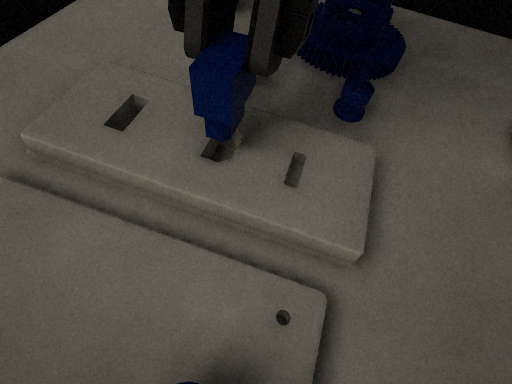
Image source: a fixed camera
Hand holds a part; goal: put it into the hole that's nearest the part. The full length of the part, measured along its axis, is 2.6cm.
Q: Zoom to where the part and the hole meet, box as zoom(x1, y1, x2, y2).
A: zoom(120, 10, 320, 210)
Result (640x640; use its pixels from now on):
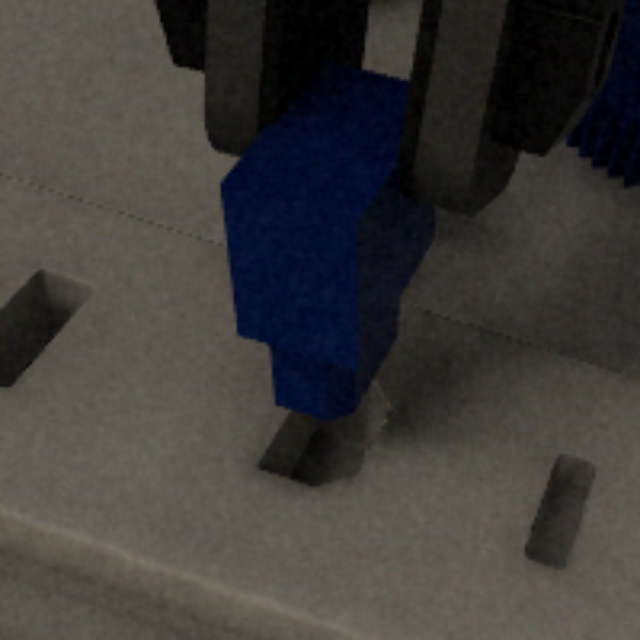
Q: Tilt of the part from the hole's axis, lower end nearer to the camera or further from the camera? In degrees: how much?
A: 2 degrees further
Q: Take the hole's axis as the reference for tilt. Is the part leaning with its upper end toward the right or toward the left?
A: Its upper end is leaning toward the left.
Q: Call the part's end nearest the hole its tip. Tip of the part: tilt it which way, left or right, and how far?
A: 4° to the left
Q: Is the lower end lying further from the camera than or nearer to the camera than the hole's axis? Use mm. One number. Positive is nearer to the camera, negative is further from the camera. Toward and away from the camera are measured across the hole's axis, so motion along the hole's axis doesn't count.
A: -0.5
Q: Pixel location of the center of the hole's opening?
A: (331, 424)
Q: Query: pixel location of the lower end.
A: (341, 362)
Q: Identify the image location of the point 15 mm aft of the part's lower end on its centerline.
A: (339, 243)
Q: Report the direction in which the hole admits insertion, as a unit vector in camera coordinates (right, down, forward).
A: [-0.14, 0.60, 0.79]
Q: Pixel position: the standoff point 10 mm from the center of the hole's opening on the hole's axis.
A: (337, 356)
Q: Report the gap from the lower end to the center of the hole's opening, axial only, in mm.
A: 8.7
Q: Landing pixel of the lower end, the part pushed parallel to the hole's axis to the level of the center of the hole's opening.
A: (336, 422)
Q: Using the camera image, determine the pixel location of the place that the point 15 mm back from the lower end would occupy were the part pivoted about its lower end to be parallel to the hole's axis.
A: (352, 241)
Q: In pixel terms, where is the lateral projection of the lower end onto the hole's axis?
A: (336, 365)
